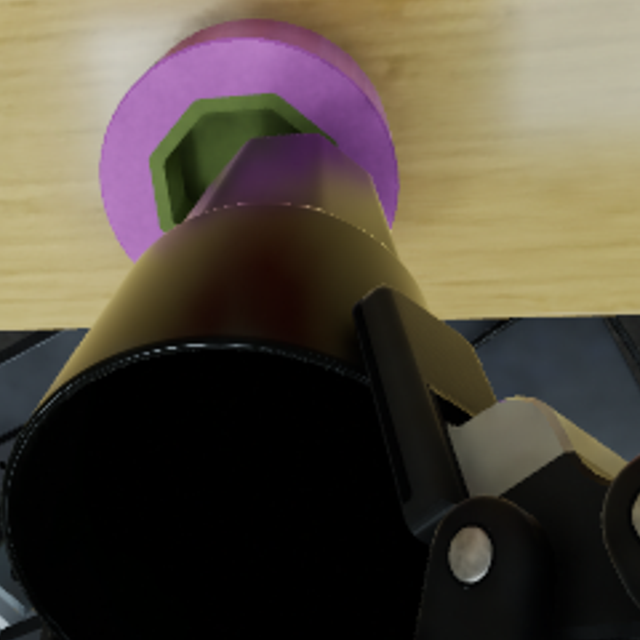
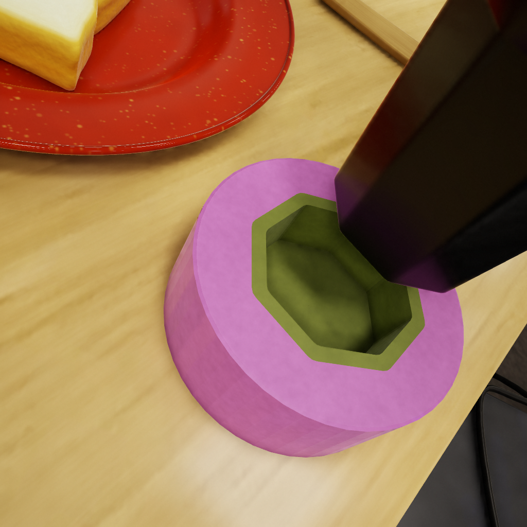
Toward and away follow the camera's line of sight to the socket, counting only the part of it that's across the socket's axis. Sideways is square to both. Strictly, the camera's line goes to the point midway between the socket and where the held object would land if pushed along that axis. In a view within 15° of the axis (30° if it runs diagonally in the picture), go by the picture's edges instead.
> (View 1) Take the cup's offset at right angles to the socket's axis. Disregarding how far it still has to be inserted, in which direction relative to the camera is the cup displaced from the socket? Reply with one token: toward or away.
toward

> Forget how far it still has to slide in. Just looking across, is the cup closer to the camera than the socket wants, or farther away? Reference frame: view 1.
closer

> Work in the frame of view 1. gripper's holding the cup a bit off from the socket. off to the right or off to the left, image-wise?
to the right
